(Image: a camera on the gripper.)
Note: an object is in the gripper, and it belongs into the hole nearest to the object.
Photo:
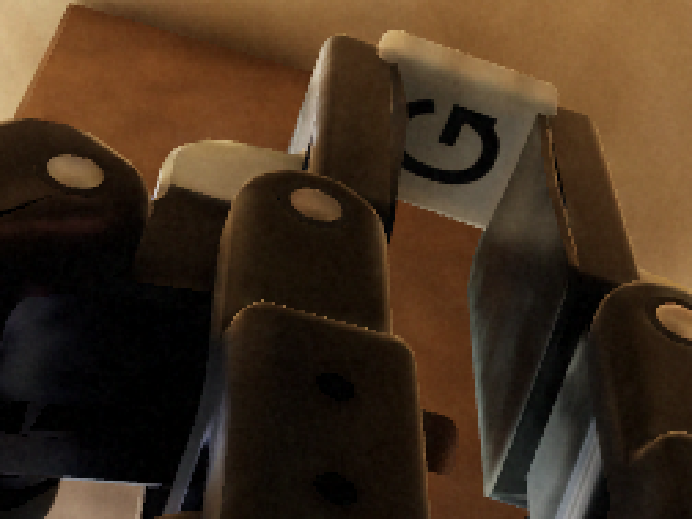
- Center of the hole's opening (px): [354, 419]
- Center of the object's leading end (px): [414, 195]
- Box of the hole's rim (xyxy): [246, 362, 458, 479]
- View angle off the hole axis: 46°
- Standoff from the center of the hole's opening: 25 mm
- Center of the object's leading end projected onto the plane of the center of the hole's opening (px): [351, 376]
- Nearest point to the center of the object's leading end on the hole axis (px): [419, 234]

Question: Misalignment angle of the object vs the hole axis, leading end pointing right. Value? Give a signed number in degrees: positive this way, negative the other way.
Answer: -4

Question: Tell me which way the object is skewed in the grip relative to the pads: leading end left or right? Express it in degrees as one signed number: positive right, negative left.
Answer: 0

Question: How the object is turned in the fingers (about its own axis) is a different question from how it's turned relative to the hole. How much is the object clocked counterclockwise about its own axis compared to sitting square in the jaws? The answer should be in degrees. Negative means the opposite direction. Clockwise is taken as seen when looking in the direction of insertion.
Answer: -2

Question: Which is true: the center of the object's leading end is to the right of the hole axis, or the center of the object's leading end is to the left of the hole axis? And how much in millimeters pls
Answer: 2 mm left

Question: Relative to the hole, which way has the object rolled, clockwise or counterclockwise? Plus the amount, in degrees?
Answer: 1° clockwise

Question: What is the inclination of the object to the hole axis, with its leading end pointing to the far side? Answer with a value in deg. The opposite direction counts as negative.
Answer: 6

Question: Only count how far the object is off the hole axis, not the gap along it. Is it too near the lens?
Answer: No

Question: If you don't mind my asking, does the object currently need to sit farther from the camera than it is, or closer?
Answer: closer
